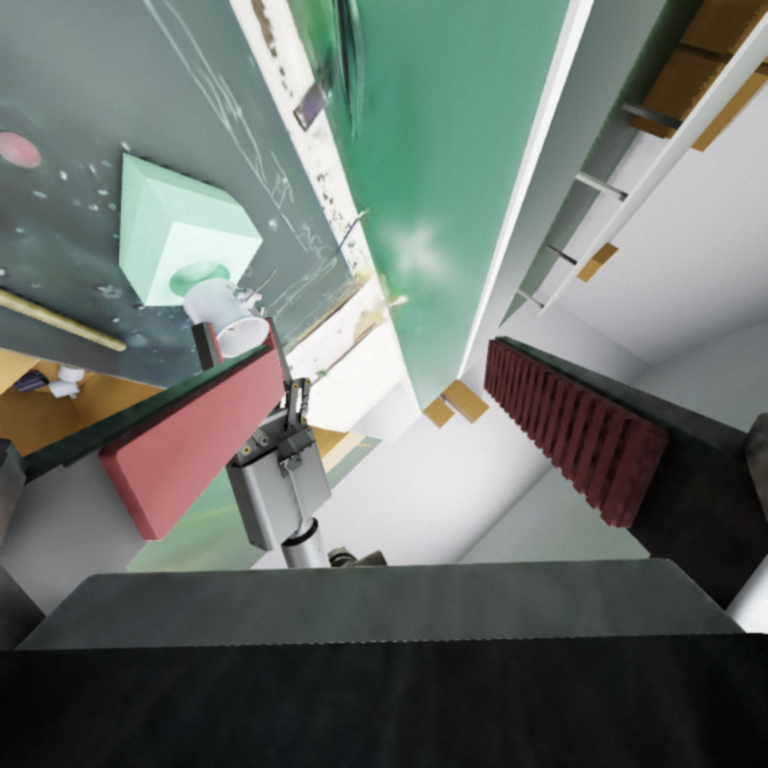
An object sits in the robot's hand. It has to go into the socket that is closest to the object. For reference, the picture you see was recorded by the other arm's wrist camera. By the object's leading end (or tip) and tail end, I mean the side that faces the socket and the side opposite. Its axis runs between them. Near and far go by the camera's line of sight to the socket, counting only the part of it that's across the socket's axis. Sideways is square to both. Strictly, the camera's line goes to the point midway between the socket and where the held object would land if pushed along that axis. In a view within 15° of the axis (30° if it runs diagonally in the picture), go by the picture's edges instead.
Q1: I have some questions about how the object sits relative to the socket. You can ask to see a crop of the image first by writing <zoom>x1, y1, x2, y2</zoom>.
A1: <zoom>110, 210, 270, 370</zoom>
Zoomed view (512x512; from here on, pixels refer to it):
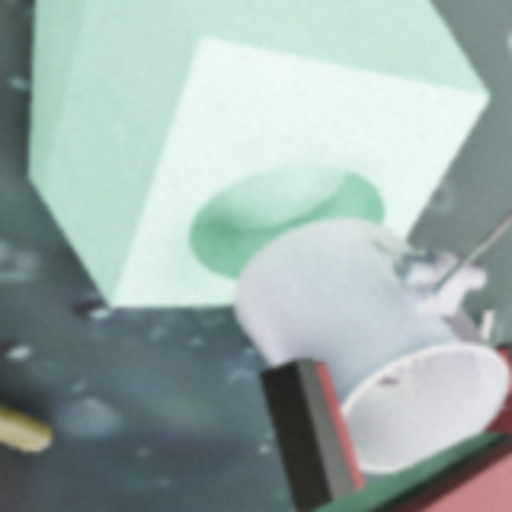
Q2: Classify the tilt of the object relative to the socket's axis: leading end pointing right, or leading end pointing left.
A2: Left
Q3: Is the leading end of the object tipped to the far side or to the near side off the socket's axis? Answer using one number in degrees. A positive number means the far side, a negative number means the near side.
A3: 10
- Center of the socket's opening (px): [293, 227]
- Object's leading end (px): [331, 288]
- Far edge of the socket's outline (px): [321, 273]
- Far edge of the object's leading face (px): [363, 338]
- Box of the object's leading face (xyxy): [233, 217, 416, 351]
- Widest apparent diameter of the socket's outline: 198 px
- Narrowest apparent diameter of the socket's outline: 114 px
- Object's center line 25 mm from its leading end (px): [374, 343]
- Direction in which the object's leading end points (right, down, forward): [-0.65, -0.75, 0.14]
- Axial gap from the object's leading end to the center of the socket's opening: 23.3 mm
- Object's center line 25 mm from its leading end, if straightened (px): [371, 353]
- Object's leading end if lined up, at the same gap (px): [331, 288]
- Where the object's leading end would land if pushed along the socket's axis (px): [293, 228]
